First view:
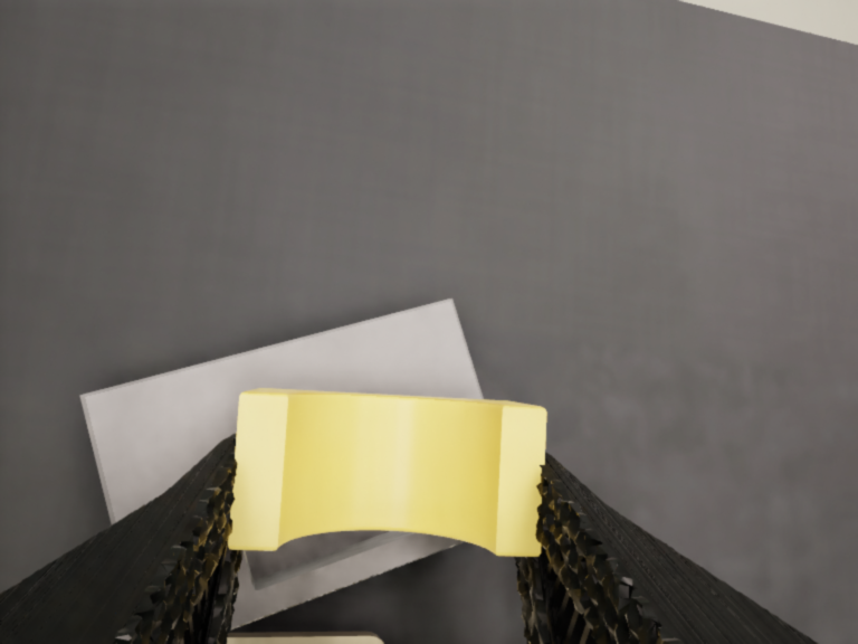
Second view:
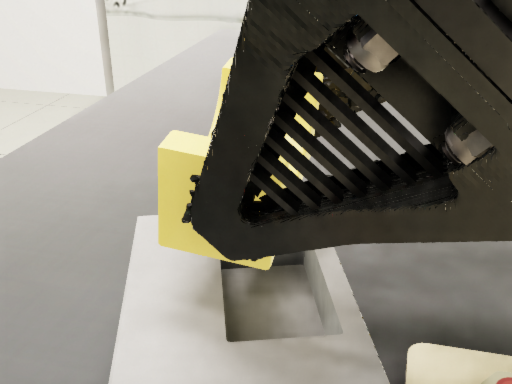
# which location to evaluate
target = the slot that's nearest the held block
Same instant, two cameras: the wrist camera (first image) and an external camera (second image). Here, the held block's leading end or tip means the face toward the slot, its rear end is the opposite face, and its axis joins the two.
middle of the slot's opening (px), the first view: x=354, y=492
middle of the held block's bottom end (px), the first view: x=382, y=458
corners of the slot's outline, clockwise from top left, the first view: x=222, y=472, x=443, y=404, x=475, y=511, x=254, y=591
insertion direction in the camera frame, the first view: [-0.25, 0.19, 0.95]
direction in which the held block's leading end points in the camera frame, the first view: [-0.13, 0.07, 0.99]
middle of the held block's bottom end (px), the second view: x=243, y=194
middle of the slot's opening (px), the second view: x=271, y=272
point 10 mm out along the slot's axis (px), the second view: x=271, y=243
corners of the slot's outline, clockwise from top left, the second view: x=217, y=227, x=304, y=222, x=344, y=334, x=226, y=342
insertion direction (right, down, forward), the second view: [0.01, 0.90, 0.43]
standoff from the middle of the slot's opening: 23.2 mm
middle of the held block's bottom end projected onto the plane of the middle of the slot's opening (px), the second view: x=245, y=264
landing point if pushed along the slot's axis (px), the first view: x=365, y=458
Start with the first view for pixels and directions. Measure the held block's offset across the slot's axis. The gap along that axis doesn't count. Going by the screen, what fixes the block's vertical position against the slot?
Bring it lower
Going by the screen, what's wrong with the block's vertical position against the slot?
It's high
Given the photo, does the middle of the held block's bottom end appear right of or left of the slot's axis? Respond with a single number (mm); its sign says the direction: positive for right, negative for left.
2.8
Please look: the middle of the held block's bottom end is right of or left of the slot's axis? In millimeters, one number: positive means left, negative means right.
-2.8
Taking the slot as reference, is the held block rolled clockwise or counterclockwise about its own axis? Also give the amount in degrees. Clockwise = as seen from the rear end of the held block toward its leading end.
clockwise, 19.3 deg
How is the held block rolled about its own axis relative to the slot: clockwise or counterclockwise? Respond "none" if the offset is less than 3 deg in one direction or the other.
clockwise
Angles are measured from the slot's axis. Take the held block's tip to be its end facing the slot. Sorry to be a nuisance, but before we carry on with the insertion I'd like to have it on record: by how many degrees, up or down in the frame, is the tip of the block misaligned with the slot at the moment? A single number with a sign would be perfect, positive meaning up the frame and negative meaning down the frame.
+7.1°
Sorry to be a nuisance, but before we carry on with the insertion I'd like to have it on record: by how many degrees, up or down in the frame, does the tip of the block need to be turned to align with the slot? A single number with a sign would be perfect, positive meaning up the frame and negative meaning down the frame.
-7.1°
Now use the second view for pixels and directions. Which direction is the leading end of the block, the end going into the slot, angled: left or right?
left
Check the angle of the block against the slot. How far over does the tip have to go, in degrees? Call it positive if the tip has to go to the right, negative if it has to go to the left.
+5.4°
